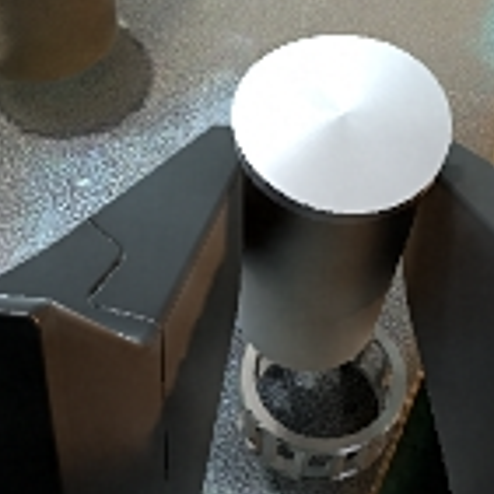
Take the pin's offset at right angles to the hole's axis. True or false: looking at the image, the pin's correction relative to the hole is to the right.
True
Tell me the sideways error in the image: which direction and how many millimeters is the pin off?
Left, 4.4 mm
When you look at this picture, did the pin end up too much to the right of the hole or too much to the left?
left
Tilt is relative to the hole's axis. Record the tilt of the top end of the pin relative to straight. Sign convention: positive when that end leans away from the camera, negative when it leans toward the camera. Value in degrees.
-6°
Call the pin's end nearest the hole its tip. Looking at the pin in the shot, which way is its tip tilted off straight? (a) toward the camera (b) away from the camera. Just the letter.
b
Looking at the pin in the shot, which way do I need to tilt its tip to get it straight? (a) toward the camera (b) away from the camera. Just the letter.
a
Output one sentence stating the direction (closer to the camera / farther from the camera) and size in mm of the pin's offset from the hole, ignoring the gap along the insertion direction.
The pin is 5.5 mm farther from the camera.
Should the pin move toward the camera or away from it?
toward
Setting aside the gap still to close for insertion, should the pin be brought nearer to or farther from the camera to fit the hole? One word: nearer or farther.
nearer
